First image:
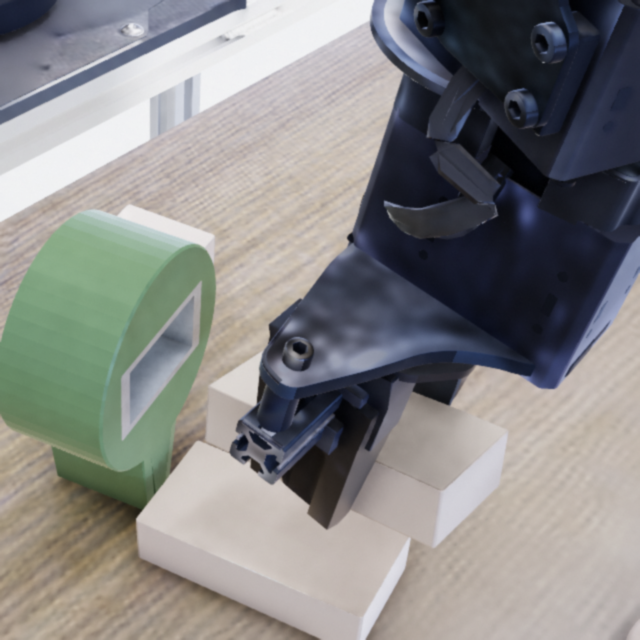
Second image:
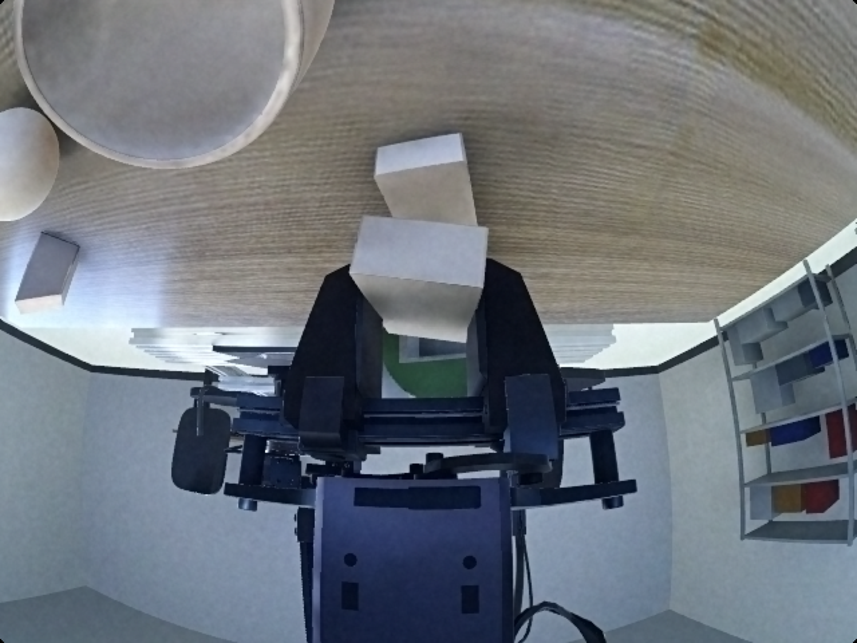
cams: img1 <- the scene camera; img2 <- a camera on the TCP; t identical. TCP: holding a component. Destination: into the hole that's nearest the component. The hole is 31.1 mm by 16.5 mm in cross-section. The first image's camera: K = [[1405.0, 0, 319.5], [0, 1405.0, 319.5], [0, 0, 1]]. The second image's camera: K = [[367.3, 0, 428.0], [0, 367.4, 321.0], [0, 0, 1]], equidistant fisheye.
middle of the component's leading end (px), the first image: [244, 387]
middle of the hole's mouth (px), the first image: [162, 359]
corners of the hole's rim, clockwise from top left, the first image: [194, 295], [192, 346], [129, 425], [129, 373]
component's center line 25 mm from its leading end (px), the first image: [334, 427]
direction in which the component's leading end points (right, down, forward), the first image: [-0.83, -0.33, 0.46]
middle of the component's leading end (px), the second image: [429, 318]
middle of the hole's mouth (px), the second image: [442, 336]
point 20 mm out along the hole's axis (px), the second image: [431, 319]
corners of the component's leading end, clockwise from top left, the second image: [394, 295], [471, 304], [466, 343], [388, 333]
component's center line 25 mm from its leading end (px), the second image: [426, 298]
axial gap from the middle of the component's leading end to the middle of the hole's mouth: 21.1 mm
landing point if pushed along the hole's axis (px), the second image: [441, 336]
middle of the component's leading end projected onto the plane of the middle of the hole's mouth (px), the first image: [163, 357]
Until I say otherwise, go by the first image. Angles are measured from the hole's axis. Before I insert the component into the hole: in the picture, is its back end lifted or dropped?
Dropped
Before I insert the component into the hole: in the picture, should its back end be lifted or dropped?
Lifted
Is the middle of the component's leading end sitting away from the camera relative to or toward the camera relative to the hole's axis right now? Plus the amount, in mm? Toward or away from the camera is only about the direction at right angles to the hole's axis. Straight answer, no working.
0.3 mm away
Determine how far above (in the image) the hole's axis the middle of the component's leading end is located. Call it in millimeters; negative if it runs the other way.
0.3
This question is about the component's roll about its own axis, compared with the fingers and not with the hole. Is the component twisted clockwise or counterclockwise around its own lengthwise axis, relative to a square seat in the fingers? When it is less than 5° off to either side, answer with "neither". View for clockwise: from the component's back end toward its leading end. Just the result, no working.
clockwise
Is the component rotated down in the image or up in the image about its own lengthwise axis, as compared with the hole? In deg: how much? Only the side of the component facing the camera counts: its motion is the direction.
10.2° up
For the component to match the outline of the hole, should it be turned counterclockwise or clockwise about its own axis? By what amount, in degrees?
10.2° counterclockwise
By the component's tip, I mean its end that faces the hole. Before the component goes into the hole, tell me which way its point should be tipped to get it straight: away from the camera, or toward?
Toward
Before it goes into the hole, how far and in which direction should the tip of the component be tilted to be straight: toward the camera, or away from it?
12.5° toward the camera
